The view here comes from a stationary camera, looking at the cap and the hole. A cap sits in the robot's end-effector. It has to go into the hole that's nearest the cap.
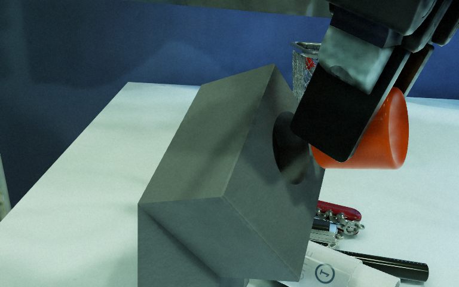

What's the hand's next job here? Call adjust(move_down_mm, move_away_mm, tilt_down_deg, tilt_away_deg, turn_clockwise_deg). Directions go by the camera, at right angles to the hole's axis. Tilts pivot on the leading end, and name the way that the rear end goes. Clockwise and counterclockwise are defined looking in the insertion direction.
adjust(4.3, 0.9, -8, 0, 0)
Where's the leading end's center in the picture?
(325, 130)
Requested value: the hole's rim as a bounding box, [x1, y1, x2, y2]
[272, 111, 309, 184]
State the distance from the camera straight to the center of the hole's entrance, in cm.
16.0 cm
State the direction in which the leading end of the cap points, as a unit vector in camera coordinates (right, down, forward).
[-0.80, 0.01, 0.60]
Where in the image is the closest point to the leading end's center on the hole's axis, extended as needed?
(328, 142)
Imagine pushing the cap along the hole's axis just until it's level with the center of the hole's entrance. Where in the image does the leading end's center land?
(289, 136)
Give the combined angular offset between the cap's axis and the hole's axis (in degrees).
7.7
